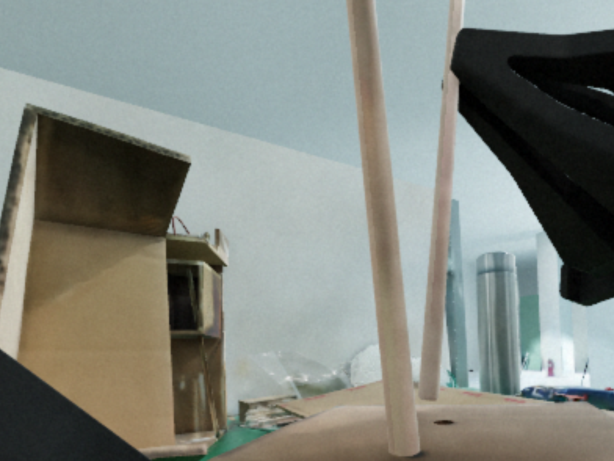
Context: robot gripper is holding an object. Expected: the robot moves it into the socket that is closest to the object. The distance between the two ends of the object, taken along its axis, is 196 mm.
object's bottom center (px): (428, 400)
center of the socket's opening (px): (443, 422)
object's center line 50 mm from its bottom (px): (442, 203)
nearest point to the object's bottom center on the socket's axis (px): (442, 400)
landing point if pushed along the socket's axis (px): (428, 421)
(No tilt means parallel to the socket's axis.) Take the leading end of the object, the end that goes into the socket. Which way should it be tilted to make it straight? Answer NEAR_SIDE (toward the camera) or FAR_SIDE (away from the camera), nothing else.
FAR_SIDE
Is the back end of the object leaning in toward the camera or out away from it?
away
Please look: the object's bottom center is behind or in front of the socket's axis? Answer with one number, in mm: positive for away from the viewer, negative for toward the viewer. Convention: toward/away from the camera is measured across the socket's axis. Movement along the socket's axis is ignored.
1.6
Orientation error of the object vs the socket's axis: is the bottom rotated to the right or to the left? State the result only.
left
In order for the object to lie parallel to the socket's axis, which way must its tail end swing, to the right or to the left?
left
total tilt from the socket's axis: 13.7 degrees
